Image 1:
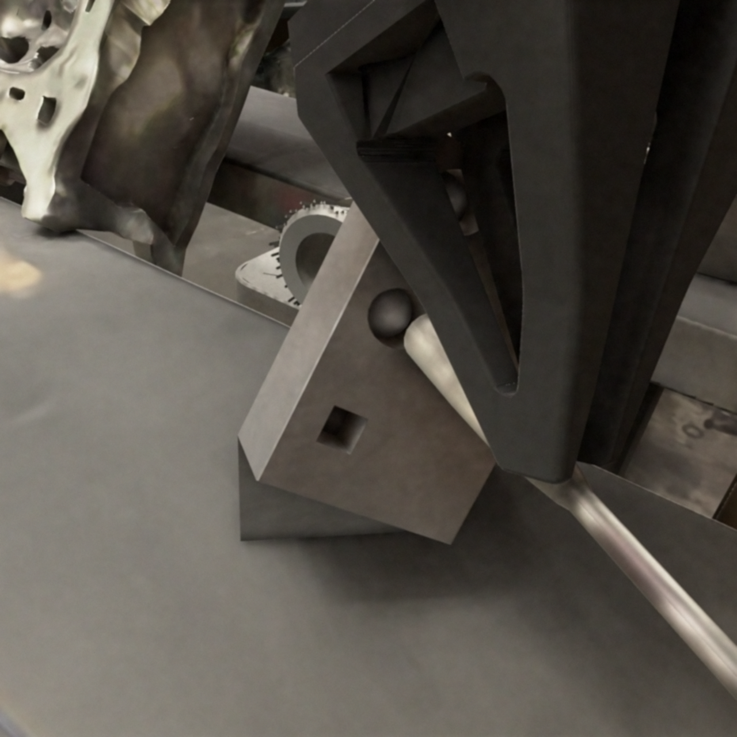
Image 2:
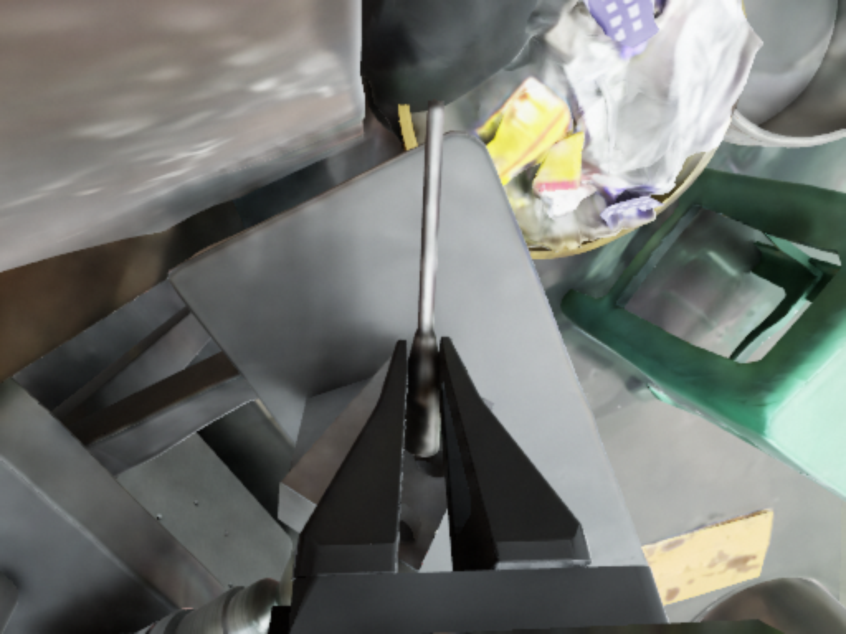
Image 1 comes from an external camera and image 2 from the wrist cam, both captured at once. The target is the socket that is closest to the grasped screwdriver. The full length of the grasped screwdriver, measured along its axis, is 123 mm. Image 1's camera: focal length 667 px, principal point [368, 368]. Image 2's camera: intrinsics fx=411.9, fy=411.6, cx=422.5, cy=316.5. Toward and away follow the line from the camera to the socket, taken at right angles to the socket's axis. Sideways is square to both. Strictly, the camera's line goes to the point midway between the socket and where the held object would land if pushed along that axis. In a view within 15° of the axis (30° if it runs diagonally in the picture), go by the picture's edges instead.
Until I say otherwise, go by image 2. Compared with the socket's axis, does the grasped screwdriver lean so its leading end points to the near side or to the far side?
Near side
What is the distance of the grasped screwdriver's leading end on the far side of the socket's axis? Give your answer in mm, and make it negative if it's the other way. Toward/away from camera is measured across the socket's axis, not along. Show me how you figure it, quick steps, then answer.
Image 2: leading end at [420, 447], socket at [432, 461]
Image 1: leading end at [430, 335], socket at [399, 319]
Let g be the gap along the axis, d the offset away from image 2's camera, and s the offset to the right in image 2
s ≈ -6.6 mm
In image 2 it looks 2.5 mm out along the axis: 0.58 g + 0.81 d + 0.03 s = 2.5
In image 1 it looks -0.4 mm across the axis (down is positive): 0.99 d + 0.16 s = -0.4
Solving: g = 3.7 mm, d = 0.7 mm
Answer: 0.7
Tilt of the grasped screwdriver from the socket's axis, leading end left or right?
Right
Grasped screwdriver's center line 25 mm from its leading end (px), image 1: [496, 408]
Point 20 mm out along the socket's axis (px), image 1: [438, 342]
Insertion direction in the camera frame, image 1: [-0.33, -0.29, 0.90]
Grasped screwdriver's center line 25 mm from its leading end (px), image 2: [423, 390]
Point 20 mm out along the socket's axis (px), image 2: [446, 430]
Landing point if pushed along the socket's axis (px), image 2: [418, 452]
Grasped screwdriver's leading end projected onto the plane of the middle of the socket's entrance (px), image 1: [423, 331]
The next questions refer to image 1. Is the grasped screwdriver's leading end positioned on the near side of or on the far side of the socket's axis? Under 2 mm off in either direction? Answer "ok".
Far side
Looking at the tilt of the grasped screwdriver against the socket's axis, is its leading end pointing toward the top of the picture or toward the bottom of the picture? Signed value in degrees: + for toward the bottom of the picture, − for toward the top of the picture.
-13
